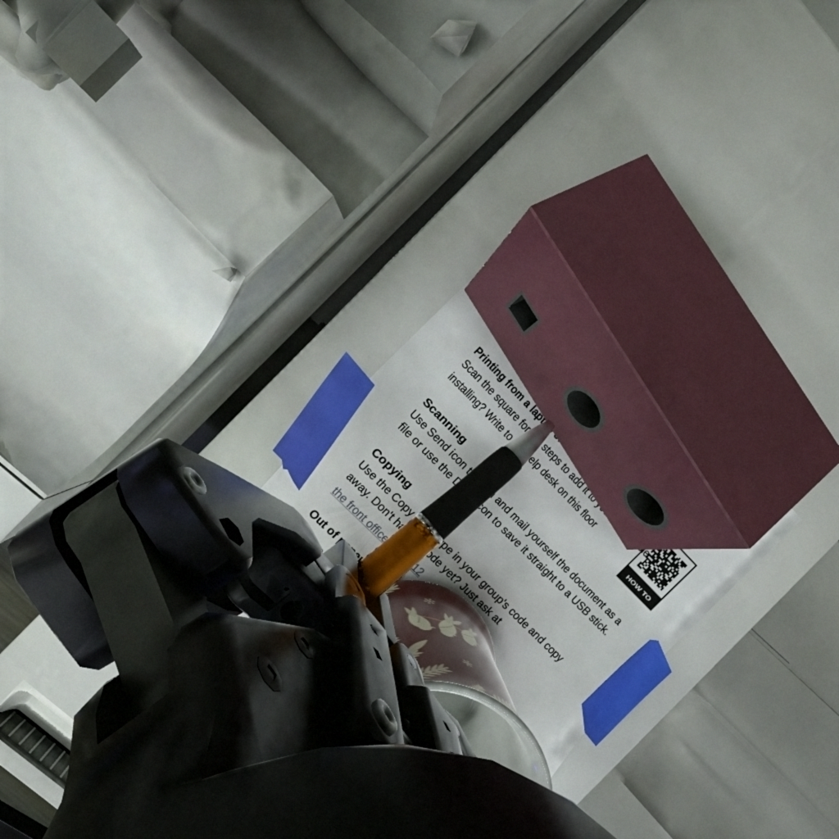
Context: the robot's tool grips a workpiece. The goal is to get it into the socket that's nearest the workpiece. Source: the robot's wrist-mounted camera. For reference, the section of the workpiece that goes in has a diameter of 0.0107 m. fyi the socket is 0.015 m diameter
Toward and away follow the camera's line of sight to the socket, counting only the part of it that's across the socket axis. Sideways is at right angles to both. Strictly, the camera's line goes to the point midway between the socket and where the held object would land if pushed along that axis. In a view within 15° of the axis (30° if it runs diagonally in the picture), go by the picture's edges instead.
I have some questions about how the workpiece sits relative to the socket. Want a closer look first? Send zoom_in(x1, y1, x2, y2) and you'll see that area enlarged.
zoom_in(440, 340, 620, 520)
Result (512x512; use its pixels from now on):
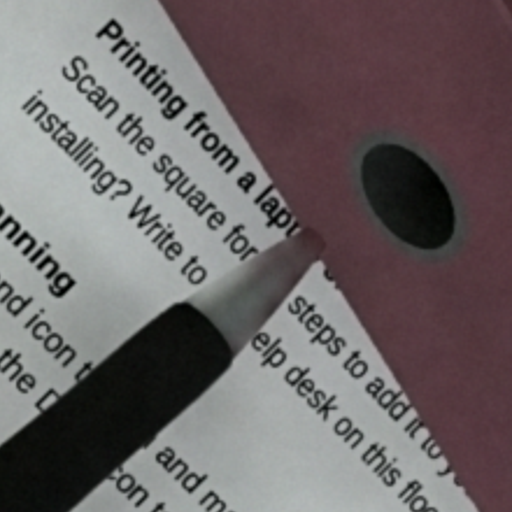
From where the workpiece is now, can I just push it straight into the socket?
No. Tilt the workpiece's rear end 6° up in the image and 12° towards the camera, pivoting on its leading end. Shift the workpiece 2.0 mm down in the image. Then guide it straight in.
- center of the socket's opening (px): [406, 196]
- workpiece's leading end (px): [315, 237]
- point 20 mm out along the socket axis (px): [291, 274]
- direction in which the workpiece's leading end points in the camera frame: [0.77, -0.62, 0.18]
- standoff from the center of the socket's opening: 14.5 mm
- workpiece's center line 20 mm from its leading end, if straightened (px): [193, 318]
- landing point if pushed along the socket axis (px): [399, 182]
